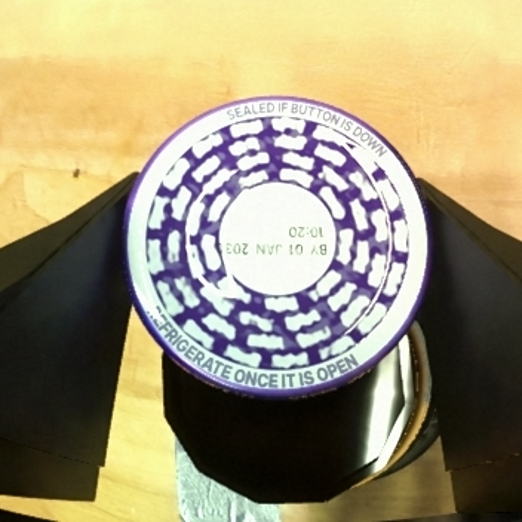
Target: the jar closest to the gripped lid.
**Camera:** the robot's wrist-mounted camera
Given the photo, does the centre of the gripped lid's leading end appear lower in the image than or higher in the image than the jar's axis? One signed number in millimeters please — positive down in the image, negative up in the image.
-30
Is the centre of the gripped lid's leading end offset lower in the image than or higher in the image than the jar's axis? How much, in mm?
higher, 30 mm
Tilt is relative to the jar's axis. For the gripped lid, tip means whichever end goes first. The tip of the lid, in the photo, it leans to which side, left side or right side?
left
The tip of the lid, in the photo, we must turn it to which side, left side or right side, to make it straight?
right
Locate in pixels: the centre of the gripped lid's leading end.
x=277, y=246
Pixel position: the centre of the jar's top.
x=281, y=383
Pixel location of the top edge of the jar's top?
x=282, y=257
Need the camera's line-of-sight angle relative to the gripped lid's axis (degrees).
12°
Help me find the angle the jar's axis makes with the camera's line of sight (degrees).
12°
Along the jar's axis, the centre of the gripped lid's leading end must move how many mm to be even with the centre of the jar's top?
Unclear when looking along the axis: about 2 to 16 mm. A side view would settle it.
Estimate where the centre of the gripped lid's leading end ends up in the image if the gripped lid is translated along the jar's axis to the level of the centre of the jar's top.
x=287, y=255
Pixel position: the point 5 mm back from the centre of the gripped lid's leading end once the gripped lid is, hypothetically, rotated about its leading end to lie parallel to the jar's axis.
x=272, y=241
